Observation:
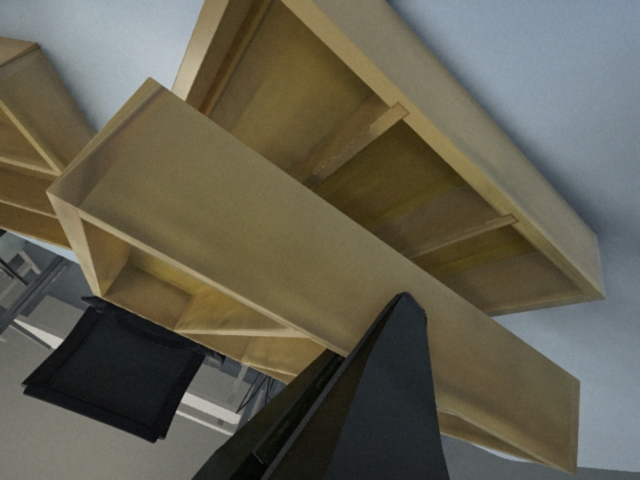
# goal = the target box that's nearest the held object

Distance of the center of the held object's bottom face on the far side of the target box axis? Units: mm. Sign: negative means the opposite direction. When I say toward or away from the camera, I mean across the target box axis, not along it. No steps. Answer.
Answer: 20.7

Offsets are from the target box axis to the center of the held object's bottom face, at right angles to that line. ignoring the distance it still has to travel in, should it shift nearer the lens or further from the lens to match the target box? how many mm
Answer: nearer the lens, 20.7 mm

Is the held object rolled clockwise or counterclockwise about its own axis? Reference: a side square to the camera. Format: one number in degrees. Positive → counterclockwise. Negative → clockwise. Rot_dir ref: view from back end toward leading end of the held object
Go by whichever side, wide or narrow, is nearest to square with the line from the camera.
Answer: -20

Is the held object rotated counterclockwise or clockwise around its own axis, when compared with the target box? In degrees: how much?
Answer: counterclockwise, 1 degree

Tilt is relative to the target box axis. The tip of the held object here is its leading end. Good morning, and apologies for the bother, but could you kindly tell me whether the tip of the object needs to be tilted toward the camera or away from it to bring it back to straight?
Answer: Away

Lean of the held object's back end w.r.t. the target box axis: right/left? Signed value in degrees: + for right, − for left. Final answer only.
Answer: -1

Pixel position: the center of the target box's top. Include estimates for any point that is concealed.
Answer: [298, 254]

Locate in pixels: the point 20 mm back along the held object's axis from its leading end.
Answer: [270, 326]

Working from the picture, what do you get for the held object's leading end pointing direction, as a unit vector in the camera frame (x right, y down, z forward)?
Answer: [0.36, -0.83, 0.43]

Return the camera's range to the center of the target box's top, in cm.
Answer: 22.9 cm

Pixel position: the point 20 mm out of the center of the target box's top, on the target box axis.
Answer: [286, 280]

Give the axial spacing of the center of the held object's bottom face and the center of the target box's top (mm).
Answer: 23.1 mm

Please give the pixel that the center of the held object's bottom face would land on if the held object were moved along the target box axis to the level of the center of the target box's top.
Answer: [295, 269]

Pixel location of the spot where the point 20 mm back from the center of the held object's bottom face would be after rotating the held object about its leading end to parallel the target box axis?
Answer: [270, 325]

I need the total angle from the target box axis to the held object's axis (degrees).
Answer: 8 degrees

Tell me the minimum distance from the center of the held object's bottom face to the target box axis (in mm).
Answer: 20.8 mm
